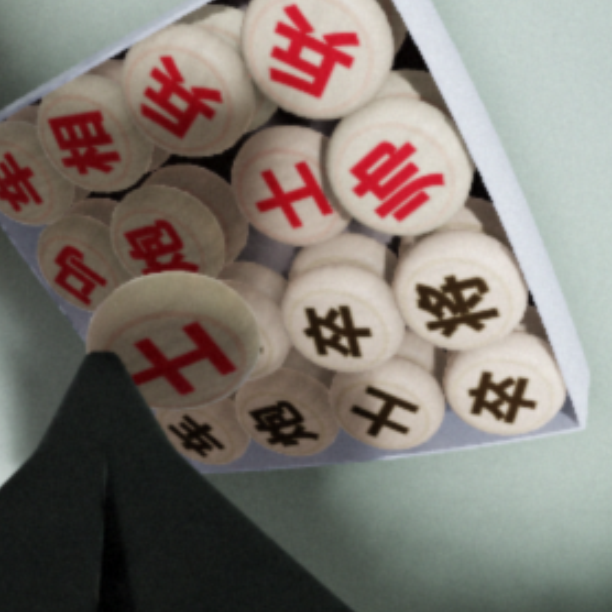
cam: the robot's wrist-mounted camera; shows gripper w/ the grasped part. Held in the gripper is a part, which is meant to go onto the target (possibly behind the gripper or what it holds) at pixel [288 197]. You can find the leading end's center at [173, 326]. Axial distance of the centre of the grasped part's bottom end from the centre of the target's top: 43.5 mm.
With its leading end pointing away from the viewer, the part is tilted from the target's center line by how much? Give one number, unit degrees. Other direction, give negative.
10

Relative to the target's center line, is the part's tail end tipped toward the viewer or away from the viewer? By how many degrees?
toward, 10 deg

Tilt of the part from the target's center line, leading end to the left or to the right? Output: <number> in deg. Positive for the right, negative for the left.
-24

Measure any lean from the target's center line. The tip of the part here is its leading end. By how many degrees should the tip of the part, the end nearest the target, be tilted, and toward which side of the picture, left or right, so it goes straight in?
24° to the right

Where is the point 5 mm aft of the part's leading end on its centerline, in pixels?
[173, 349]

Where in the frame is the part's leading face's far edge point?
[147, 375]

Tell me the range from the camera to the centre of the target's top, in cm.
15.2 cm

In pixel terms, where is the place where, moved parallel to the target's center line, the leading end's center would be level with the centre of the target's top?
[267, 185]

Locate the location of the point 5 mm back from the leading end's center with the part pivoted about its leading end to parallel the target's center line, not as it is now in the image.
[159, 346]
